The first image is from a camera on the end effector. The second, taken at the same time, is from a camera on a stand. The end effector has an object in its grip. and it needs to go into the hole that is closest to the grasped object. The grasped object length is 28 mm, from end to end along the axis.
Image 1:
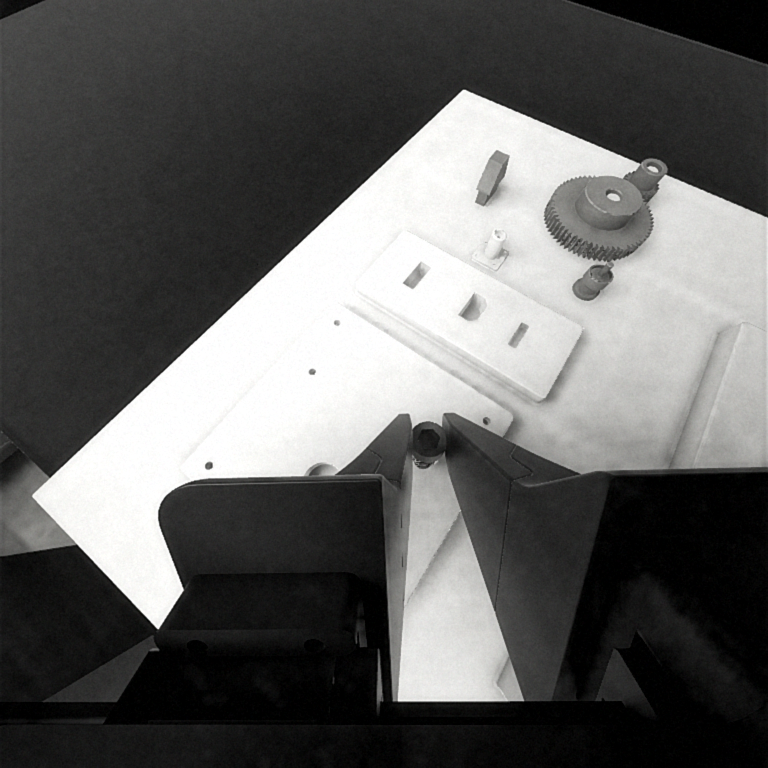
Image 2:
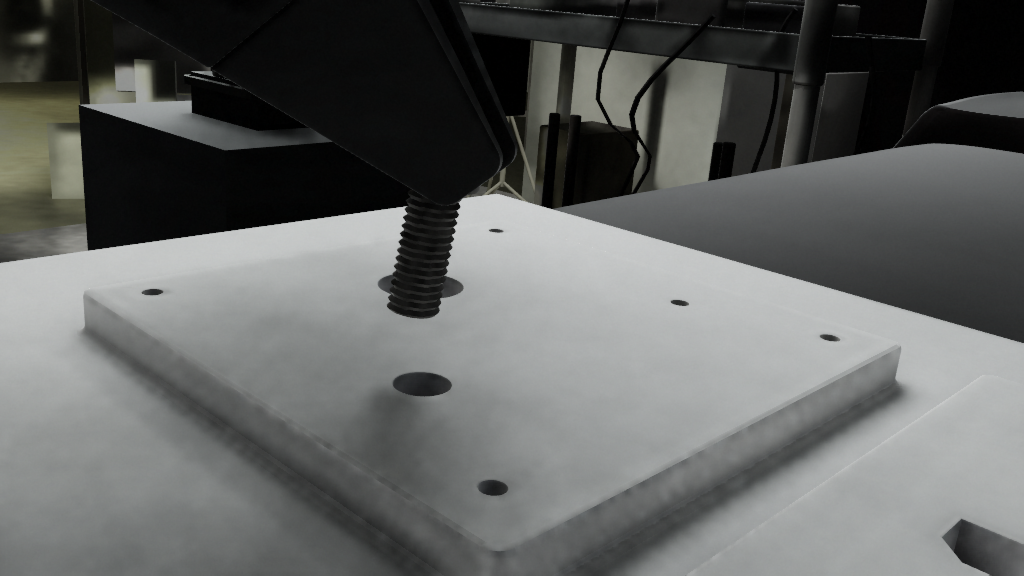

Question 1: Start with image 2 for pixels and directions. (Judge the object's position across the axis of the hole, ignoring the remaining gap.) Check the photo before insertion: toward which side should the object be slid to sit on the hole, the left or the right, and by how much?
The right, 2.0 mm
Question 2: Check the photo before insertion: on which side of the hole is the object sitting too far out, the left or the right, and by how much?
The left, 2.0 mm
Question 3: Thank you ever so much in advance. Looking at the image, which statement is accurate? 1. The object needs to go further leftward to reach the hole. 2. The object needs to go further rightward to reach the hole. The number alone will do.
2
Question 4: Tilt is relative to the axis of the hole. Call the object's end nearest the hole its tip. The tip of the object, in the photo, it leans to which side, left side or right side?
left
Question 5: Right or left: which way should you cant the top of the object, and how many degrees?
Left, 8 degrees
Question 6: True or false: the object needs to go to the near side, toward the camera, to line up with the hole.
True
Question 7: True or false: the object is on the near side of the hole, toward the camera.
False
